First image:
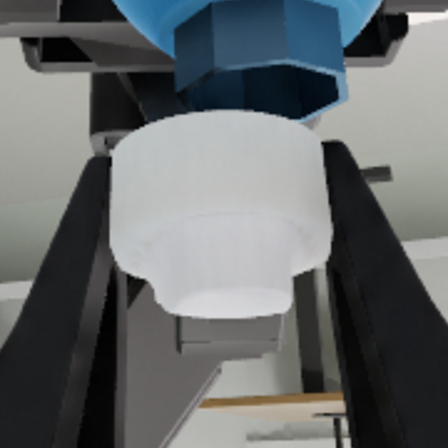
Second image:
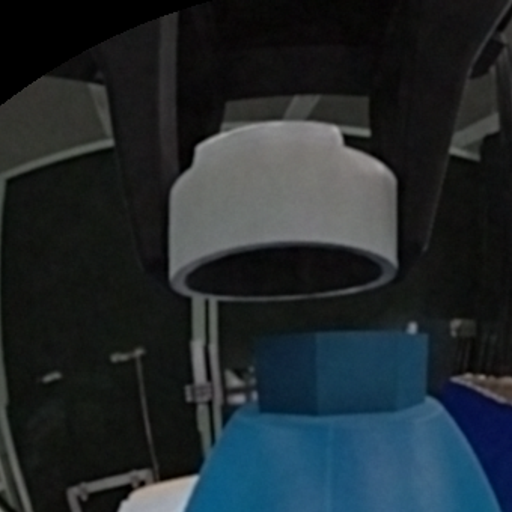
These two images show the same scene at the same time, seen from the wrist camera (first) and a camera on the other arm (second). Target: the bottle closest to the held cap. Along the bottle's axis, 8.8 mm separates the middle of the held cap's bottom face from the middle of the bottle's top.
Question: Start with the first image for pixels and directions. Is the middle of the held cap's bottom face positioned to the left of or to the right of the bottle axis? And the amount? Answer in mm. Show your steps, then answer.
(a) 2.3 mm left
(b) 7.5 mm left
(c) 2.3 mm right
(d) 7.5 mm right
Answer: Leading end at [217, 160], bottle at [263, 96]
Gap along the axis ≈ 8.8 mm
Pushed straight on, it lands at [214, 105]
Its miss has a component of 49.4 px left
Scale that way ≈ 6.63 px/mm
Offset = 49.4 / 6.63 = 7.5 mm
Answer: b
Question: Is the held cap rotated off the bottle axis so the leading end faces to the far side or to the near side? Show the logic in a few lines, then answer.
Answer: If it were straight, the held cap would be seen about 72° from end-on
It's seen about 65° from end-on
Its tail end leans 72 - 65 = 7° to the near side, so its leading end points to the far side
Answer: Far side
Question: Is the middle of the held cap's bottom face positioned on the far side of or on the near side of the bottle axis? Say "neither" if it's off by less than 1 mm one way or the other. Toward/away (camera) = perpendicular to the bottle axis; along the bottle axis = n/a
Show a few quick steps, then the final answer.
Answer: The first image: leading end at [217, 160], bottle at [263, 96]
The second image: leading end at [283, 277], bottle at [336, 333]
Let g be the gap along the axis, d the offset away from the first image's camera, and s the offset to the right in the first image
s ≈ -7.5 mm
In the first image it looks 8.9 mm out along the axis: 0.92 g + 0.38 d + 0.01 s = 8.9
In the second image it looks 8.9 mm out along the axis: 1.0 g + 0.01 d = 8.9
Solving: g = 8.9 mm, d = 2.1 mm
Answer: Far side
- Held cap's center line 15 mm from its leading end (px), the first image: [222, 259]
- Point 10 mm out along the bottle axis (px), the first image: [268, 160]
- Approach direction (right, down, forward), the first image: [-0.03, -0.90, 0.43]
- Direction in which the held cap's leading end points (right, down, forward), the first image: [-0.02, -0.85, 0.52]
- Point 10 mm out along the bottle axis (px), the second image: [335, 270]
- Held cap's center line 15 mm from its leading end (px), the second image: [284, 189]
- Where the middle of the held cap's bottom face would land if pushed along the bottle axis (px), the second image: [285, 335]
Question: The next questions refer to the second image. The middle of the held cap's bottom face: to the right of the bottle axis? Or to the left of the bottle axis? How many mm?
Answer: 7.4 mm left
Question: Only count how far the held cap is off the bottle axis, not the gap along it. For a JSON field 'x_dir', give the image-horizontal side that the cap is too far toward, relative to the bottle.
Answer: left
